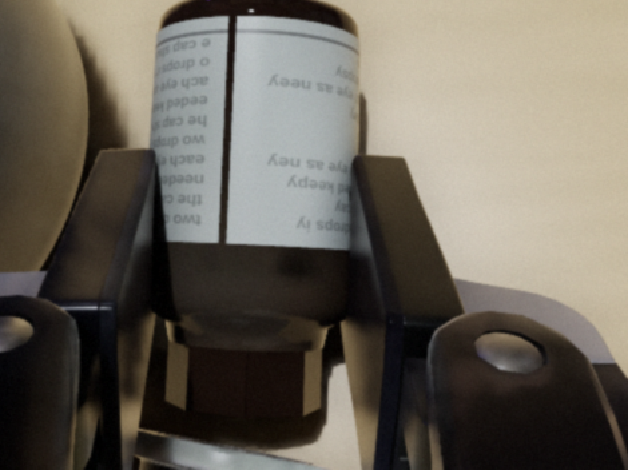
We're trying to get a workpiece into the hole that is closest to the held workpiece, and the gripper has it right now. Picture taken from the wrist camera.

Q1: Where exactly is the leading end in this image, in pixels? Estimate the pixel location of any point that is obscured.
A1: (242, 404)
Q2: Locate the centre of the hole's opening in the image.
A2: (233, 448)
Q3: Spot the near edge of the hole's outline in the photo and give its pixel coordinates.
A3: (233, 449)
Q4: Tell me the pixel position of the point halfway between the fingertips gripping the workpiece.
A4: (250, 221)
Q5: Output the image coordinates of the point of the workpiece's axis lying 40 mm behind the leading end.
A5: (255, 72)
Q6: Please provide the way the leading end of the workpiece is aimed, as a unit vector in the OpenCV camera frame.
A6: [-0.05, 0.98, -0.19]
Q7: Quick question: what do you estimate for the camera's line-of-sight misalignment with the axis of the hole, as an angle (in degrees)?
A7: 89 degrees
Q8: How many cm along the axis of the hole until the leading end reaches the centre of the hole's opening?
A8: 0.5 cm
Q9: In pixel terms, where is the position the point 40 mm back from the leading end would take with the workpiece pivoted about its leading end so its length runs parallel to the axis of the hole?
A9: (295, 92)
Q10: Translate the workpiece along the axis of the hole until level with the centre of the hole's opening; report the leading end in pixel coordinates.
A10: (235, 448)
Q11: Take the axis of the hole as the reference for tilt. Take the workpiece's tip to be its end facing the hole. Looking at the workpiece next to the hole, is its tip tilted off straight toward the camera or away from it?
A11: Its tip is tilted off away from the camera.
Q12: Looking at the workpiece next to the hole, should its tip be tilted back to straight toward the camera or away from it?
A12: Its tip should be tilted back toward the camera.
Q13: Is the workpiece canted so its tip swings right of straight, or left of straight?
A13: Right
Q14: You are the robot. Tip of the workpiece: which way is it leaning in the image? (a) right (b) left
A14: a
